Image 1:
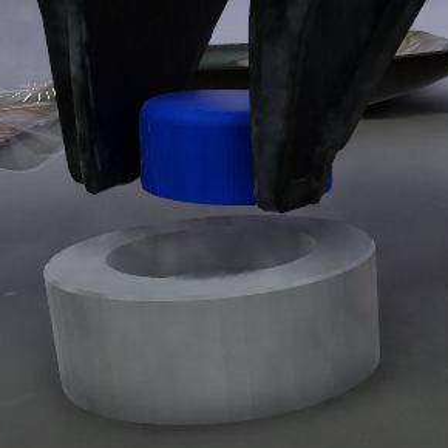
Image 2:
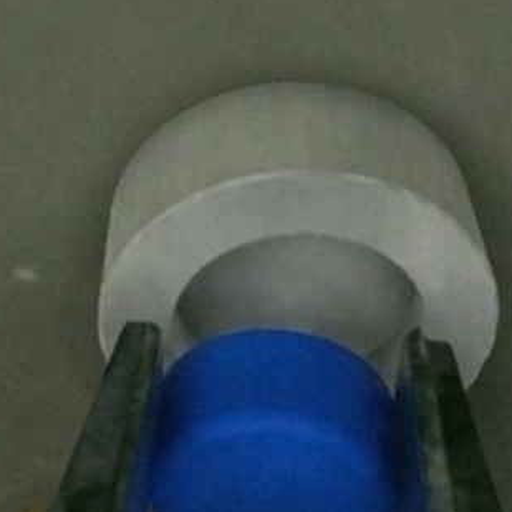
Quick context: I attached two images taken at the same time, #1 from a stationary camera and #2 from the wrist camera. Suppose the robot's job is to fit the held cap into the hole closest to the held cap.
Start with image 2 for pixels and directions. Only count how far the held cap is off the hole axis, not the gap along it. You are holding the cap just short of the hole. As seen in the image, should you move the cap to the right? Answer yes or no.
Yes
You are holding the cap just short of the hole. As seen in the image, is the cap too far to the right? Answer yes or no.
No
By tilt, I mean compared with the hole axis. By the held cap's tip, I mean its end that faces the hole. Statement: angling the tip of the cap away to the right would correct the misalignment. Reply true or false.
false
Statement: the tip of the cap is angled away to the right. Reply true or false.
true
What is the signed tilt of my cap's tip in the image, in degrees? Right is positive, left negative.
4°
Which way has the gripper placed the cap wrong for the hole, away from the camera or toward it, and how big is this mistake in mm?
Away from the camera, 3.6 mm.
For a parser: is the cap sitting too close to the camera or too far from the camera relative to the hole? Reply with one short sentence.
It is too far from the camera.
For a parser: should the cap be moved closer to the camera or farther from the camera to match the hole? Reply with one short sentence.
It should be moved closer to the camera.
